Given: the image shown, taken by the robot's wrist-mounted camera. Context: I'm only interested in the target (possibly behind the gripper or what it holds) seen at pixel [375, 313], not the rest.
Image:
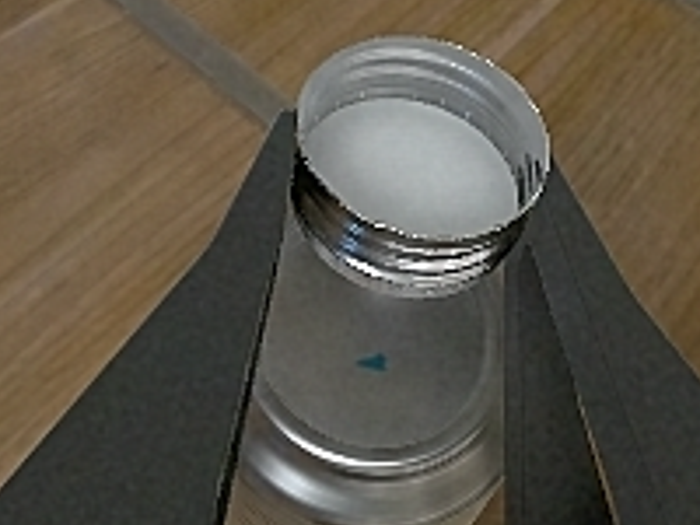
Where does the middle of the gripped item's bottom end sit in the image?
x=403, y=194
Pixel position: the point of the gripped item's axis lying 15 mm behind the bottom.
x=421, y=134
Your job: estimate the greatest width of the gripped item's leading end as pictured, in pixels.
232 px
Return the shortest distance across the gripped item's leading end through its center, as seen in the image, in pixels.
189 px
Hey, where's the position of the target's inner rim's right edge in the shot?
x=495, y=355
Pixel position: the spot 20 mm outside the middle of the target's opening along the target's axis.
x=392, y=259
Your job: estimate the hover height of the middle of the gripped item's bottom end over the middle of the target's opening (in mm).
31.4 mm
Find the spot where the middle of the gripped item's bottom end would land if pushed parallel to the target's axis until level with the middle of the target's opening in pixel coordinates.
x=376, y=286
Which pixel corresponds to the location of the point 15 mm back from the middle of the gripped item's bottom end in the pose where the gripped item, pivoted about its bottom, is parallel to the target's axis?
x=420, y=140
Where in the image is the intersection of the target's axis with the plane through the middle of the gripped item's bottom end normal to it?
x=403, y=224
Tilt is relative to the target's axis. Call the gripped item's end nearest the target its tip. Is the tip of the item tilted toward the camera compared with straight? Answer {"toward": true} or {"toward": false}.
{"toward": true}
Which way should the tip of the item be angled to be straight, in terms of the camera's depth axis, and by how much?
Away from the camera, 5°
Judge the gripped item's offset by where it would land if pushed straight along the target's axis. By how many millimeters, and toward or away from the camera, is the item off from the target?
5.1 mm away from the camera.
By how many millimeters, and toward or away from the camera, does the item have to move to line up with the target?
5.1 mm toward the camera.
